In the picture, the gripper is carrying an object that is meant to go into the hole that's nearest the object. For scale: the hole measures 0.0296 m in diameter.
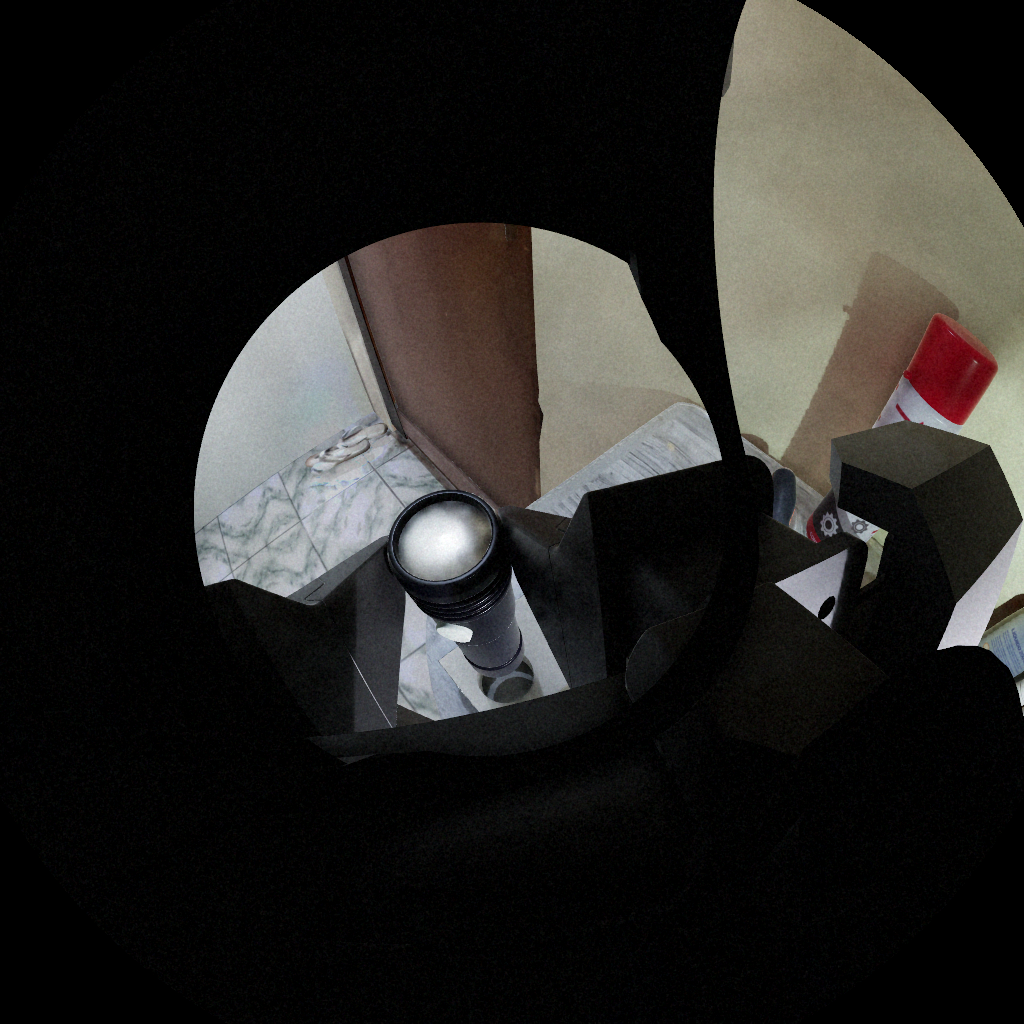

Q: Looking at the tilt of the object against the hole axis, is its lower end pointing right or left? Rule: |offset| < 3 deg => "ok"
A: ok

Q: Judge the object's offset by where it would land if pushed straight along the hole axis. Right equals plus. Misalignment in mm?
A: -2.5 mm

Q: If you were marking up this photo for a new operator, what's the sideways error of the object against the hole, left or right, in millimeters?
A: Left, 2.5 mm

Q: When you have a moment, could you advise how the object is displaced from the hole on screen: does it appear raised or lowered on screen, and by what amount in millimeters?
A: Raised, 8.1 mm

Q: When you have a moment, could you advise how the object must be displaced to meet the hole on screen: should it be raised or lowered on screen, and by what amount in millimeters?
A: Lowered, 8.1 mm
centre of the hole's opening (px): (505, 675)
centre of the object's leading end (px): (495, 650)
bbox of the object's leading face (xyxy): [467, 623, 524, 677]
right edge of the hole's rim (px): (533, 674)

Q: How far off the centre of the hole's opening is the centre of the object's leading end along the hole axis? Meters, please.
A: Can't tell exactly when looking along the axis: about 0.0160 to 0.0380 m. A side view would help.
